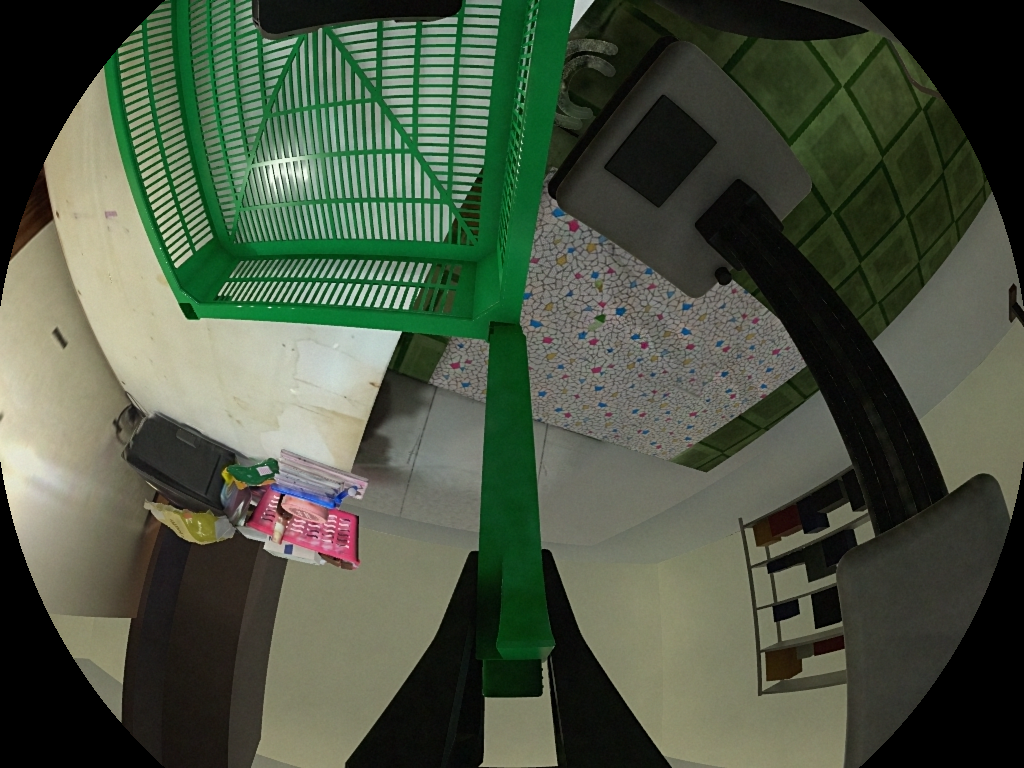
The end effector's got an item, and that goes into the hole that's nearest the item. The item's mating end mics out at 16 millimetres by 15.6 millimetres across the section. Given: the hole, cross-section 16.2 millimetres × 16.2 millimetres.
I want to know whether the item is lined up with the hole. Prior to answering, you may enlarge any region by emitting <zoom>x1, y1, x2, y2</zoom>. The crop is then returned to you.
<zoom>450, 290, 580, 420</zoom>
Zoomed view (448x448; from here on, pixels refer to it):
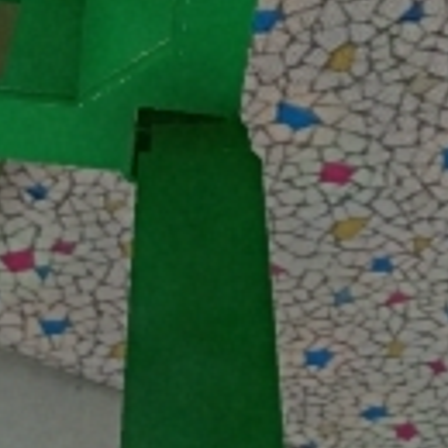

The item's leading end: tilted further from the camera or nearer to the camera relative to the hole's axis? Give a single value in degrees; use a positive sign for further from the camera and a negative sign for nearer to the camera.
10

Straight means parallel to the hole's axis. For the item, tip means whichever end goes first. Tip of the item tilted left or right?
Left

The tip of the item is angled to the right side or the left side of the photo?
It is angled to the left side.

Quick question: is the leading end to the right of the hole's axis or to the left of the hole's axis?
Right

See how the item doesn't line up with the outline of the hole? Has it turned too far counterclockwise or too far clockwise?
counterclockwise
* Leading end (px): [201, 162]
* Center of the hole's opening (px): [179, 148]
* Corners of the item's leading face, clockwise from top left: [151, 123], [248, 120], [249, 199], [157, 202]
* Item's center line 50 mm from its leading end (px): [204, 369]
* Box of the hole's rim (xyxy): [128, 106, 233, 188]
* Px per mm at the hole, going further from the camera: 4.4
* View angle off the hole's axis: 42°
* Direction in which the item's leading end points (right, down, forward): [-0.01, -0.65, 0.76]
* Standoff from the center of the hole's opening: 3 mm
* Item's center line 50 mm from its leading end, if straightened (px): [181, 409]
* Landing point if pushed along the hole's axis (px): [202, 149]
